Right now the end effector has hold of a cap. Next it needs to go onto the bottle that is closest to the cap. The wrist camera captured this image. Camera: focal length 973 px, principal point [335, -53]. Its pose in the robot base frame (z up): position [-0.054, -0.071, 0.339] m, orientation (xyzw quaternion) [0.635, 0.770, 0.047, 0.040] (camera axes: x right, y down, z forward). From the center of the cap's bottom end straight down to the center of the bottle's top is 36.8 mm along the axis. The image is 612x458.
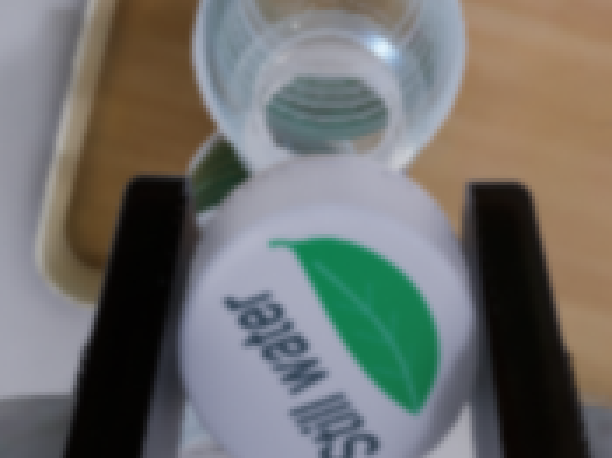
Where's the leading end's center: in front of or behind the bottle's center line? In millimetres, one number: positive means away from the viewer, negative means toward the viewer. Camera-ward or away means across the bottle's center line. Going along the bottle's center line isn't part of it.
5.9

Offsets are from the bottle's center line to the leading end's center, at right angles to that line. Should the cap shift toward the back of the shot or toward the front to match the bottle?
Toward the front

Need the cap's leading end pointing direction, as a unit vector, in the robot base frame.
[0.02, 0.00, -1.00]

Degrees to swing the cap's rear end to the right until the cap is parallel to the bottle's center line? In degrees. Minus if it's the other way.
0.0

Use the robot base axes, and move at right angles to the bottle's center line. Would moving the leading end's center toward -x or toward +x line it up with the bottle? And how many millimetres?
5.6 mm -x

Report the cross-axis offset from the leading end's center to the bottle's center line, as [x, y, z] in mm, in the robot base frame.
[-5.6, -1.9, 0.0]

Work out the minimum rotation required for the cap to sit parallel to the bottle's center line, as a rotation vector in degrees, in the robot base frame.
[0, 1, 0]

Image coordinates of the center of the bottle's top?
[325, 140]

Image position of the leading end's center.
[329, 286]

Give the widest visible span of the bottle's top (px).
164

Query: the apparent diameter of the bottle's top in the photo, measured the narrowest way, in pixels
157

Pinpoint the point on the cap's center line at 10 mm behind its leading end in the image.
[328, 327]

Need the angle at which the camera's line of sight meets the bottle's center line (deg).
18.2

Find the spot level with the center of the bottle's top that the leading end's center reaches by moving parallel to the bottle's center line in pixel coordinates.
[331, 176]

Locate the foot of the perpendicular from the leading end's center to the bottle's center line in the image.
[322, 239]
